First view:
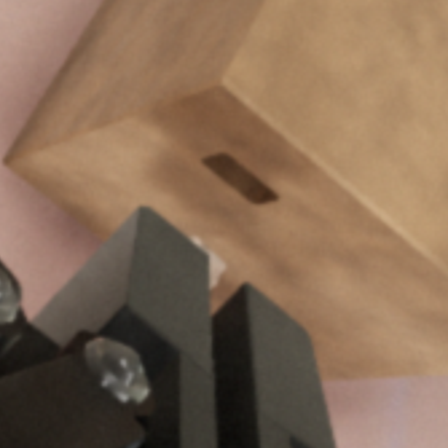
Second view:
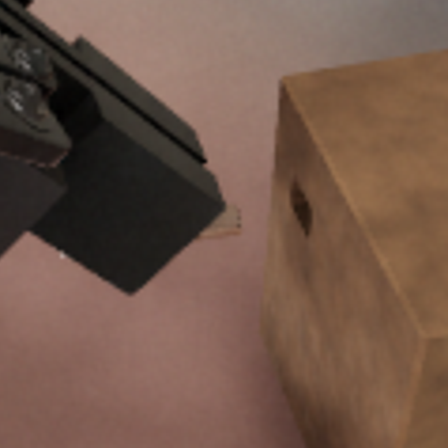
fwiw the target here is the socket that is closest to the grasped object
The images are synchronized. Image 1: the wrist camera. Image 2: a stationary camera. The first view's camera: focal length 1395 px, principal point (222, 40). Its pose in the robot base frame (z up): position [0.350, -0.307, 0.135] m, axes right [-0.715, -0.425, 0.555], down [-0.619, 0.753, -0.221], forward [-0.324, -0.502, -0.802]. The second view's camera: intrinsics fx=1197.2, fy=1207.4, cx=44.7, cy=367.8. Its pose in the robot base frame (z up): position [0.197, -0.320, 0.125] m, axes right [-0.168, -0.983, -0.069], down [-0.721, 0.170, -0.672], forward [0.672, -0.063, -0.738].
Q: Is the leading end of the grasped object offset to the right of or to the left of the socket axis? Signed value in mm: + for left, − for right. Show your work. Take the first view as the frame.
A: Leading end at (208, 250), socket at (240, 179)
Gap along the axis ≈ 7.5 mm
Pushed straight in, it lands at (244, 181)
Its miss has a component of 4.6 px right
Scale that way ≈ 11.1 px/mm
Offset = 4.6 / 11.1 = 0.4 mm
Final answer: -0.4
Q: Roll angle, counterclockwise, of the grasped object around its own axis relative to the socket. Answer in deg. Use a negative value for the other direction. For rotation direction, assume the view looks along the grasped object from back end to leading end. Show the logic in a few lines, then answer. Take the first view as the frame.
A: Across its leading end, its midline runs from (192, 235) to (224, 265)
Matched to the socket, that would run from (191, 235) to (224, 265)
So it's rolled about 2° clockwise
Final answer: -2
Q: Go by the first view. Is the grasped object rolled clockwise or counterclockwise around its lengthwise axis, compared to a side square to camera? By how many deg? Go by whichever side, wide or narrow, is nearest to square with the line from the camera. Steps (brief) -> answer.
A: Across its leading end, its midline runs from (192, 235) to (224, 265)
Square to the camera, that would run from (188, 237) to (228, 264)
So it's rolled about 25° clockwise
Final answer: 25 degrees clockwise
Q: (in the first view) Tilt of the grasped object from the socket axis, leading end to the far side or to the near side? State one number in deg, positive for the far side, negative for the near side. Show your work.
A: Leading end at (208, 250)
10 mm back along its center line: (147, 343)
If it were straight, that would be at (156, 349)
The difference has a component of 0.3 px to the near side
At about 3.75 px/mm, that's 0.3 / 3.75 = 0.1 mm
Its back end leans asin(0.1 / 10) = 1° that way, so its leading end points to the far side
Final answer: 1
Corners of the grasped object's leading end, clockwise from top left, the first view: (187, 235), (196, 234), (228, 265), (219, 266)
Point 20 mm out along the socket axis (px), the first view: (139, 372)
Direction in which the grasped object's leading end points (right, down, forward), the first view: [0.50, -0.70, 0.50]
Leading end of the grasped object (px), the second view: (239, 218)
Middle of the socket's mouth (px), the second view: (300, 207)
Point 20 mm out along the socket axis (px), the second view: (134, 235)
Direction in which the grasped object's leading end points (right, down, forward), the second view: [0.99, -0.13, -0.02]
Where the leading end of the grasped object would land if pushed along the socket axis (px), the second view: (302, 208)
